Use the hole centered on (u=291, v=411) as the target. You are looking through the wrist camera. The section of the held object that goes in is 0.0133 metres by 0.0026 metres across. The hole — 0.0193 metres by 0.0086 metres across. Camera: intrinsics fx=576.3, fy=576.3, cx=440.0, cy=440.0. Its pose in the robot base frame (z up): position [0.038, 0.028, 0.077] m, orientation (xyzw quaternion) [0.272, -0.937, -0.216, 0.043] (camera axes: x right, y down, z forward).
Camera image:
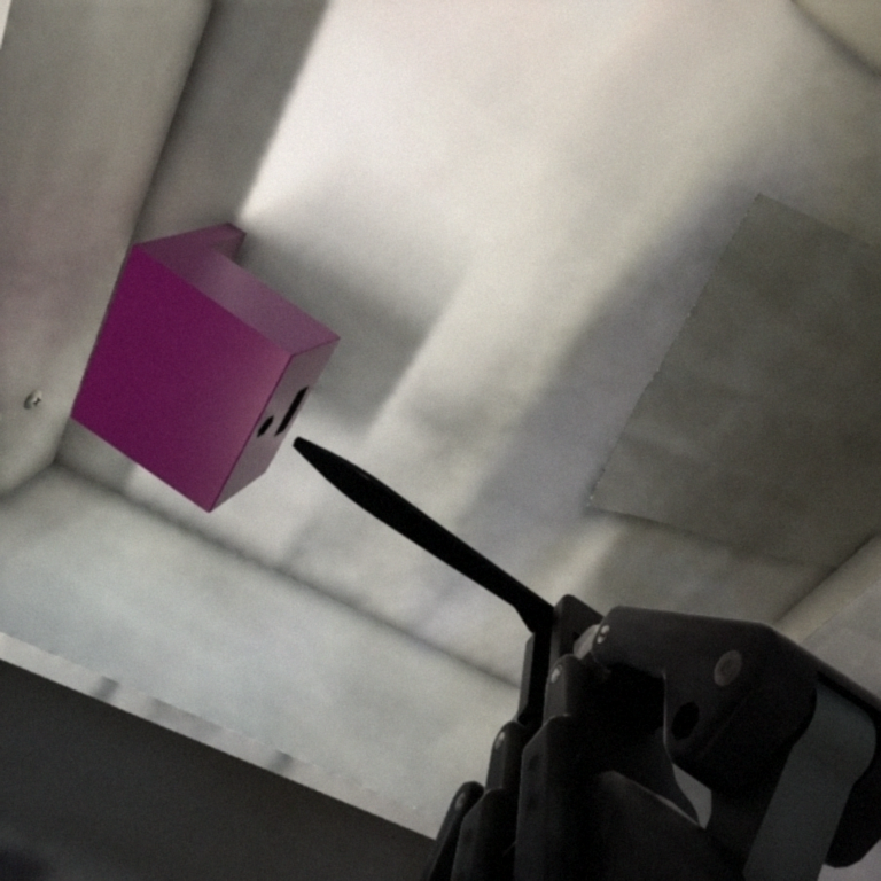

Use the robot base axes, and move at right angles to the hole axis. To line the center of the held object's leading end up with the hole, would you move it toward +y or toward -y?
-y
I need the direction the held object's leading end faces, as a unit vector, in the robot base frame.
[0.97, 0.03, -0.25]
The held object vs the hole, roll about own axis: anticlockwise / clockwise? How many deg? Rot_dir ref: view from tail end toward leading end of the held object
15.3 degrees anticlockwise
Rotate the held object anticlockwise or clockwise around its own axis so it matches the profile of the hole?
clockwise
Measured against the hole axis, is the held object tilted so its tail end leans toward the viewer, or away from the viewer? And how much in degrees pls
2.9 degrees toward
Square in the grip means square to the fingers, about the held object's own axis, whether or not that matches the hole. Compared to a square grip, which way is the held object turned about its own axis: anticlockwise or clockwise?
anticlockwise
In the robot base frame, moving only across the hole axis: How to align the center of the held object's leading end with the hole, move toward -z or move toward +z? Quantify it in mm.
4.1 mm -z
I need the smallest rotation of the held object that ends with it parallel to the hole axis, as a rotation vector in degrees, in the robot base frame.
[0, -2, -2]
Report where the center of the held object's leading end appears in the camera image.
(294, 440)
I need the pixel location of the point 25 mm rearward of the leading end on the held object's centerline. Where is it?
(358, 484)
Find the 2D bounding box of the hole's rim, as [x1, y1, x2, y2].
[273, 386, 308, 436]
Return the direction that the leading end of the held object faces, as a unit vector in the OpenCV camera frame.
[-0.83, -0.56, 0.05]
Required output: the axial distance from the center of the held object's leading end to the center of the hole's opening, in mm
6.8
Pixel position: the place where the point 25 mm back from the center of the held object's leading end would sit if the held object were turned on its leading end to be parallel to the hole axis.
(358, 485)
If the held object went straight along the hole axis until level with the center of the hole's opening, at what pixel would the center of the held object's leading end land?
(277, 428)
